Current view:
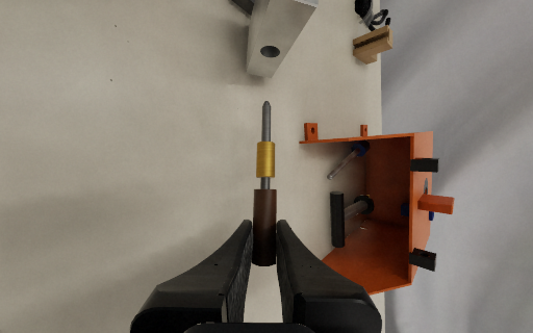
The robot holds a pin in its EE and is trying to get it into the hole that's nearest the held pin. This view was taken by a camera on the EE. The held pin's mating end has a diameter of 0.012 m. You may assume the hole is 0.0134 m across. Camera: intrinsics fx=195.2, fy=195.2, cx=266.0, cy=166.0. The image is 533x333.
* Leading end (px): (266, 101)
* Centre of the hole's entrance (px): (270, 51)
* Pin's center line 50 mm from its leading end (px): (265, 175)
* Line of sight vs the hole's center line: 58°
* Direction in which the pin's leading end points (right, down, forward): [0.02, -0.99, 0.16]
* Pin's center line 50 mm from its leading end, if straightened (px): (261, 175)
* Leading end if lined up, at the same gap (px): (266, 101)
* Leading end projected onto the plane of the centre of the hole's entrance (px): (270, 52)
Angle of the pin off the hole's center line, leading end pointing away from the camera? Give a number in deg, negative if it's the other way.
8
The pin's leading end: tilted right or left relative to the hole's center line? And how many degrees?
Left, 3°
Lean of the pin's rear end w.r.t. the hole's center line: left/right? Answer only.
Right
